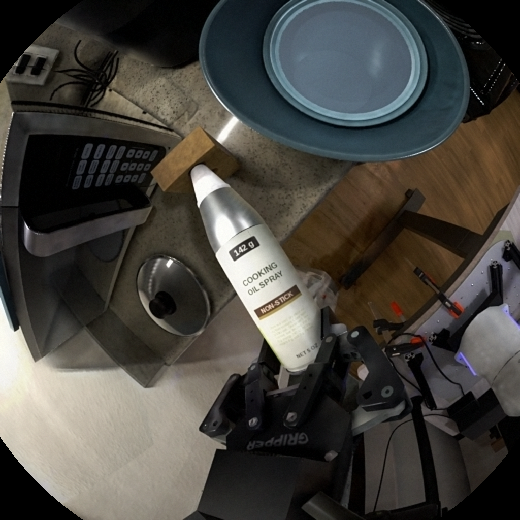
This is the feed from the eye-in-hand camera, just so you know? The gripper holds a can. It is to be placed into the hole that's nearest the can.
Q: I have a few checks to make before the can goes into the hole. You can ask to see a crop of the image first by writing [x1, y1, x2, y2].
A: [160, 140, 260, 240]
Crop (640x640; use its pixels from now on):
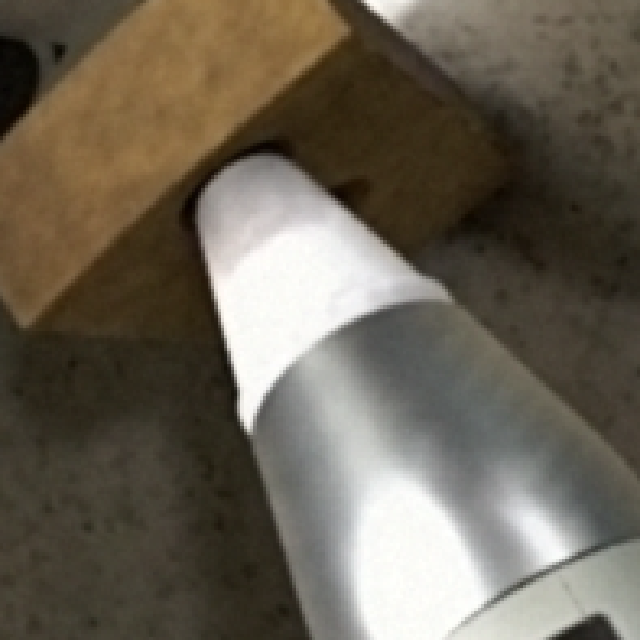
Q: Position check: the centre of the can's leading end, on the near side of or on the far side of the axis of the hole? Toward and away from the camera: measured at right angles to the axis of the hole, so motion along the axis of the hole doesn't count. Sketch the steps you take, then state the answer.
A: Leading end at [241, 185], hole at [236, 185]
Gap along the axis ≈ 2.7 mm
Pushed straight in, it lands at [232, 173]
Its miss has a component of 12.0 px to the near side
Scale that way ≈ 2.19 px/mm
Offset = 12.0 / 2.19 = 5.5 mm
Final answer: Near side
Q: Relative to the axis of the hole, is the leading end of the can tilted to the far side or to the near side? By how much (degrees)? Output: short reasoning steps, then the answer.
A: If it were straight, the can would be seen about 68° from end-on
It's seen about 53° from end-on
Its back end leans 68 - 53 = 15° to the near side, so its leading end points to the far side
Final answer: 15 degrees to the far side
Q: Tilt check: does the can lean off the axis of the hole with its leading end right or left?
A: Right
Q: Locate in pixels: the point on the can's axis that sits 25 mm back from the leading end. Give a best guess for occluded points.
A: [306, 293]
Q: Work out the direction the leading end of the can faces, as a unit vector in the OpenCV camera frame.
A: [-0.52, -0.84, 0.14]
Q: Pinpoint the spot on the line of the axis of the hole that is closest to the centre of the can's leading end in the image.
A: [245, 196]
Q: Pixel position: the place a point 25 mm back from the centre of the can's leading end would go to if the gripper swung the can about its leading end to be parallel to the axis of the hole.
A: [327, 299]
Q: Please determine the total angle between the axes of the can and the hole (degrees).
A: 16
